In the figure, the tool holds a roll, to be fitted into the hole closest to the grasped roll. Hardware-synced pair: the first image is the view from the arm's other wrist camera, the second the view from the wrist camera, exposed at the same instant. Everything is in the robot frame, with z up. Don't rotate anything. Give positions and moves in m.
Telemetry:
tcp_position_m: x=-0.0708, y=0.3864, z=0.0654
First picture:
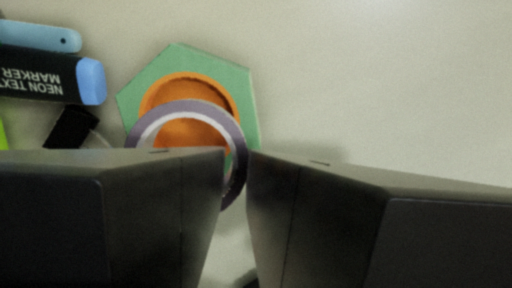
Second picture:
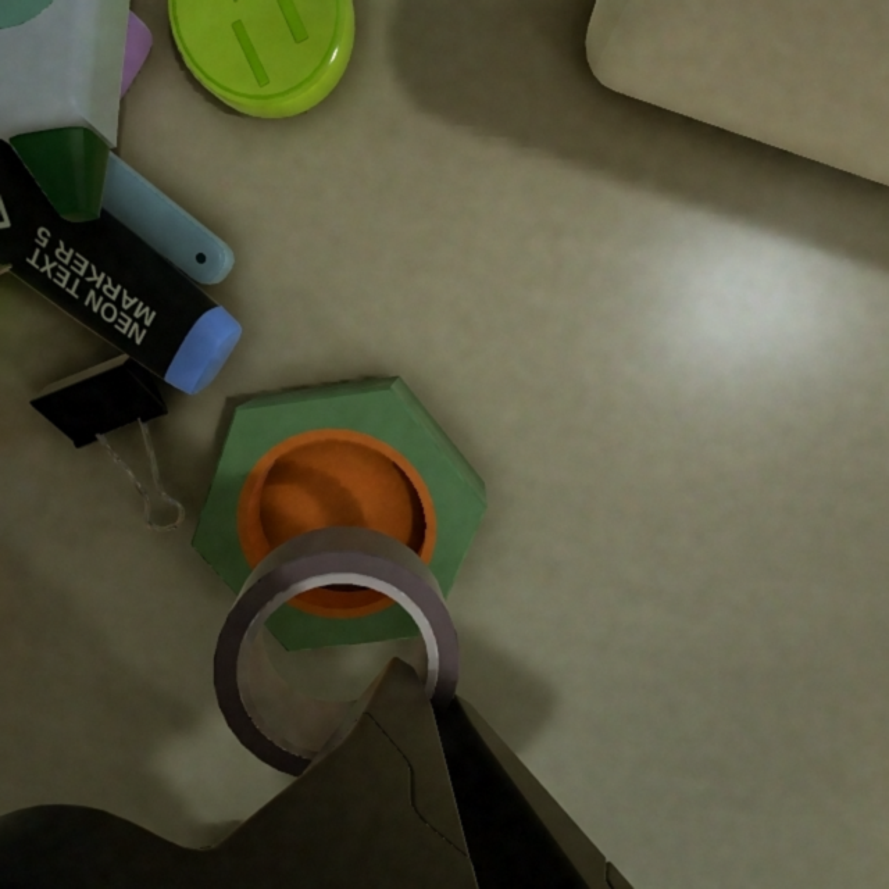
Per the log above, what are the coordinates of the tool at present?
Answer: x=-0.0708, y=0.3864, z=0.0654
